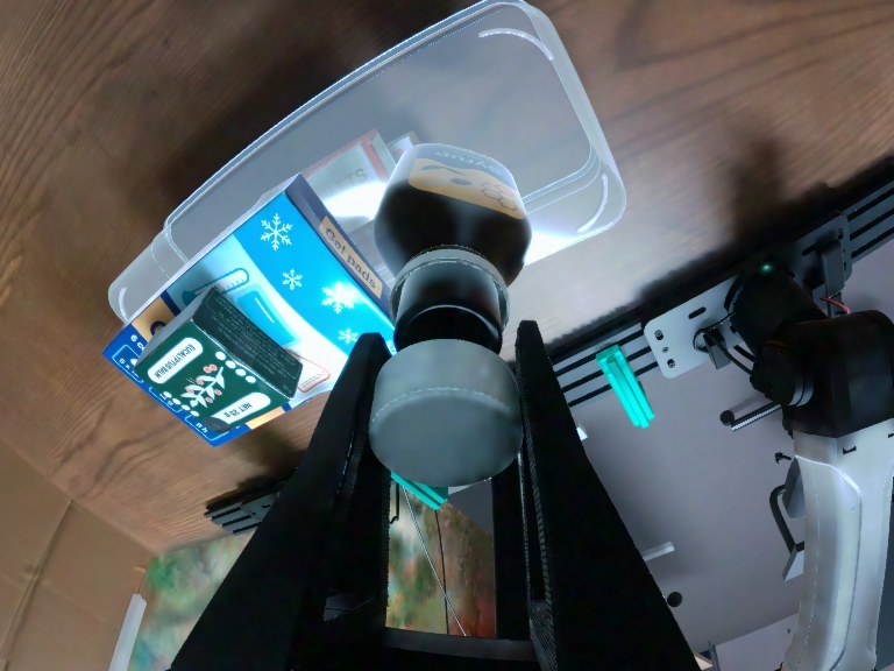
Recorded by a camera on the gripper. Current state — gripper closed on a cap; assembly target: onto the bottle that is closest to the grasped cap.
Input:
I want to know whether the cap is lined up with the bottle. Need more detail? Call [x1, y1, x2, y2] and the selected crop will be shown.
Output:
[360, 260, 600, 500]
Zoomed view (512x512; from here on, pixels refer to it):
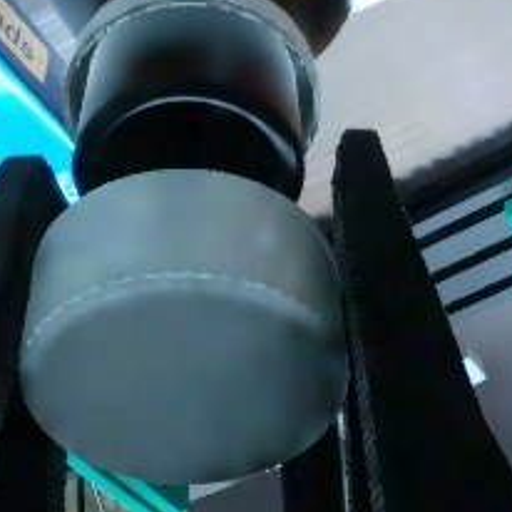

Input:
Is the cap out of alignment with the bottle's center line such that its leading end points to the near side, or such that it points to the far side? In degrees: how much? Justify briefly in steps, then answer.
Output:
If it were straight, the cap would be seen about 45° from end-on
It's seen about 44° from end-on
Its rear end leans 45 - 44 = 1° to the near side, so its leading end points to the far side
=> far side, 1 degree

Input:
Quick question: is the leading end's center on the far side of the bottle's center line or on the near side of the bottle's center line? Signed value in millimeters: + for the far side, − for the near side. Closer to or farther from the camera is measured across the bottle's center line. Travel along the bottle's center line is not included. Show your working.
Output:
Leading end at [185, 290], bottle at [188, 178]
Gap along the axis ≈ 11.4 mm
Pushed straight on, it lands at [188, 215]
Its miss has a component of 37.4 px to the far side
Scale that way ≈ 7.22 px/mm
Offset = 37.4 / 7.22 = 5.2 mm
=> 5.2

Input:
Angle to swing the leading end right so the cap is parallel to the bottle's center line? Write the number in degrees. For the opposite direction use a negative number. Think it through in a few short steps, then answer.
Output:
Leading end at [185, 290]
10 mm back along its center line: [183, 364]
If it were straight, that would be at [182, 366]
The difference has a component of 1.4 px right
At about 10.83 px/mm, that's 1.4 / 10.83 = 0.1 mm
Its rear end leans asin(0.1 / 10) = 1° that way, so its leading end points left
=> 1
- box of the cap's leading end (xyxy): [33, 167, 337, 389]
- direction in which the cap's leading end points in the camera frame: [0.01, -0.59, 0.80]
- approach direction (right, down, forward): [0.03, -0.61, 0.79]
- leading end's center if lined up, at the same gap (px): [185, 252]
